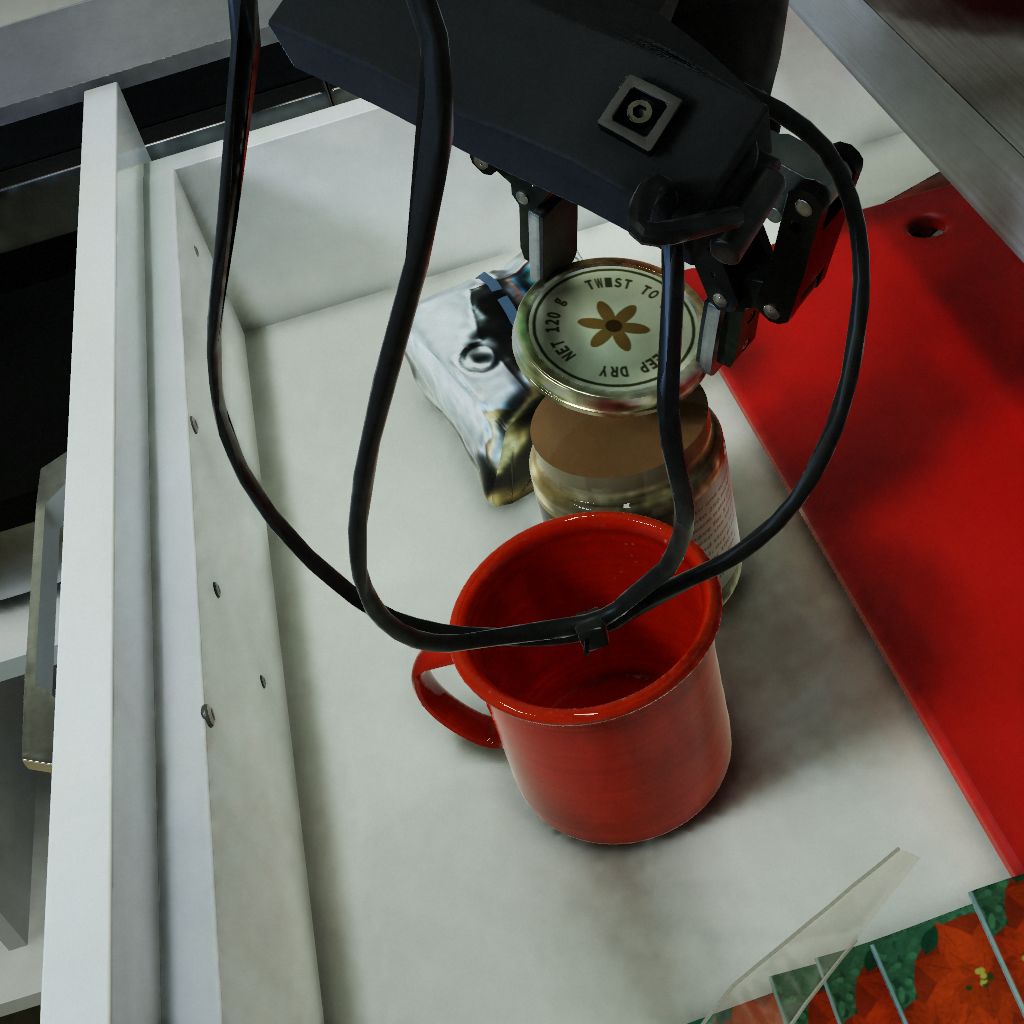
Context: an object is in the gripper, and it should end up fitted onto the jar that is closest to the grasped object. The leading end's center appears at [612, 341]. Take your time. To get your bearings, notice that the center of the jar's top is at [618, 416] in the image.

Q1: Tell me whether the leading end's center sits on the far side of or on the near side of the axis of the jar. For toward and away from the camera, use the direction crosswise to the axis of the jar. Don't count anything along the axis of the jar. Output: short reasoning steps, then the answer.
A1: Leading end at [612, 341], jar at [618, 416]
Gap along the axis ≈ 24.3 mm
Pushed straight on, it lands at [622, 392]
Its miss has a component of 23.0 px to the far side
Scale that way ≈ 1.68 px/mm
Offset = 23.0 / 1.68 = 13.7 mm
Answer: far side

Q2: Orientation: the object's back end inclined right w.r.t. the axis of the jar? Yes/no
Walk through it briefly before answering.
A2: Leading end at [612, 341]
10 mm back along its center line: [614, 322]
If it were straight, that would be at [607, 319]
The difference has a component of 5.6 px right
At about 2.77 px/mm, that's 5.6 / 2.77 = 2.0 mm
Its back end leans asin(2.0 / 10) = 12° that way, so its leading end points left
Answer: yes

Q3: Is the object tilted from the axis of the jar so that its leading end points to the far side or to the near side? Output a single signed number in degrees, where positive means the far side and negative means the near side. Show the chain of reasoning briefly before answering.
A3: Leading end at [612, 341]
10 mm back along its center line: [614, 322]
If it were straight, that would be at [607, 319]
The difference has a component of 3.2 px to the near side
At about 1.62 px/mm, that's 3.2 / 1.62 = 2.0 mm
Its back end leans asin(2.0 / 10) = 12° that way, so its leading end points to the far side
Answer: +12
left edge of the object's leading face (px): [512, 349]
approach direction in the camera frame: [0.21, 0.71, 0.67]
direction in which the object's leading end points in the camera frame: [-0.01, 0.59, 0.80]
